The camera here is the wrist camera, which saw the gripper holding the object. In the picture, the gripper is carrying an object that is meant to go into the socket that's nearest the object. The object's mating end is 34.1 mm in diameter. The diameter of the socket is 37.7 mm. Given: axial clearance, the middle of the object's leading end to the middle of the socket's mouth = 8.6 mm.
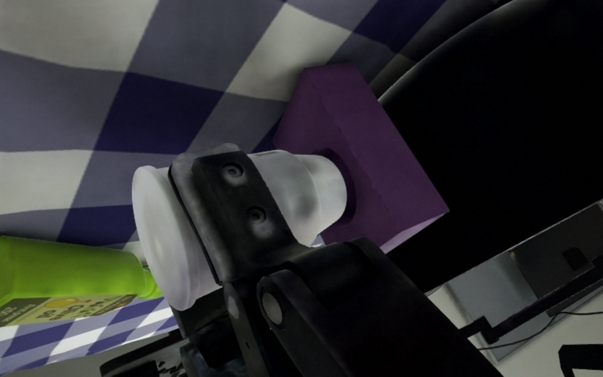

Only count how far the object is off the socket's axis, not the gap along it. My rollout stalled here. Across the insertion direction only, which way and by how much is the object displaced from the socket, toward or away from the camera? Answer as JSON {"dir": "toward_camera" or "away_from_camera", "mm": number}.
{"dir": "toward_camera", "mm": 10.2}
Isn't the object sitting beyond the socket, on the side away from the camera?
No
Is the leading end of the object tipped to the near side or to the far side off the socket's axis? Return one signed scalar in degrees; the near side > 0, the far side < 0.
-8
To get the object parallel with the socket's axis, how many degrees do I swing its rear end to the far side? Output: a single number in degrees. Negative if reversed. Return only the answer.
8
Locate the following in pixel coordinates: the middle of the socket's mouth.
(329, 187)
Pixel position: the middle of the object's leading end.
(324, 188)
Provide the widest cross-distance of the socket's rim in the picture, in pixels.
83 px
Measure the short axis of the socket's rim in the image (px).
45 px
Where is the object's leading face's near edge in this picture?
(347, 181)
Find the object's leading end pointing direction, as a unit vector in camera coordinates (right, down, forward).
[0.77, -0.23, 0.60]
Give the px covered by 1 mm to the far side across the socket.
1.2
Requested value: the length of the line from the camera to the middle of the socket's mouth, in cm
17.1 cm
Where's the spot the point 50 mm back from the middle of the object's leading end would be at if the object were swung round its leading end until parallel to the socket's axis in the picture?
(211, 223)
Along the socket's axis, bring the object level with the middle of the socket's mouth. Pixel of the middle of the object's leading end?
(341, 183)
